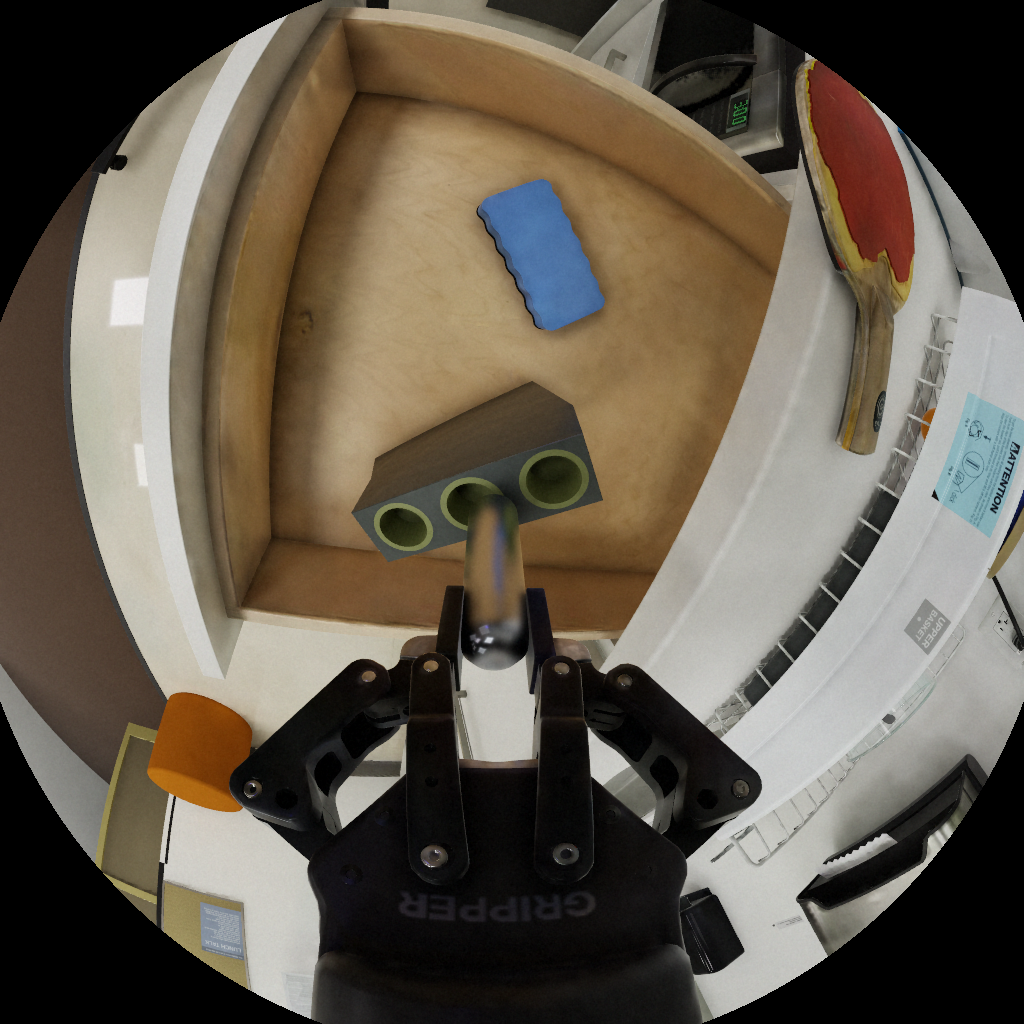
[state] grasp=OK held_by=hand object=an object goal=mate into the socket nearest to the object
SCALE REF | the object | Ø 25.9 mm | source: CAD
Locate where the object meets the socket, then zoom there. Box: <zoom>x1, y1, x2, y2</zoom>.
<zoom>320, 410, 590, 680</zoom>
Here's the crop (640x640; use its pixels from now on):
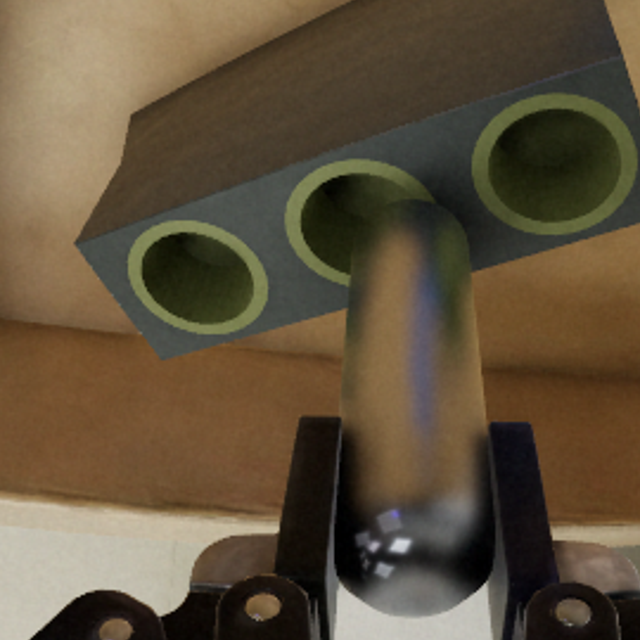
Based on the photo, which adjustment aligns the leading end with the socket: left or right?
left
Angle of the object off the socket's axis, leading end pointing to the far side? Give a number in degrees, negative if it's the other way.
4
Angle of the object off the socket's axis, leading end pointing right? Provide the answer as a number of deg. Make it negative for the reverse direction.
-3
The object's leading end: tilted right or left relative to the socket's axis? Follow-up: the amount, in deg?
left, 3°
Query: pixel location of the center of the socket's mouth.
(363, 227)
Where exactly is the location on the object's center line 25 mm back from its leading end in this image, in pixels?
(411, 312)
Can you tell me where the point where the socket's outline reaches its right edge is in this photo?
(426, 235)
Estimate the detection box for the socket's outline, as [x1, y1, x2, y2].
[300, 173, 426, 276]
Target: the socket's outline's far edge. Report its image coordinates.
(357, 276)
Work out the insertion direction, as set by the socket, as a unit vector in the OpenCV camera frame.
[0.02, -0.60, 0.80]
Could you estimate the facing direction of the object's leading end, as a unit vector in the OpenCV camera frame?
[-0.05, -0.54, 0.84]
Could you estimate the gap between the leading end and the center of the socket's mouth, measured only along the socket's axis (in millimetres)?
6 mm
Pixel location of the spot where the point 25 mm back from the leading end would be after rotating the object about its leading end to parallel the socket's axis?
(403, 318)
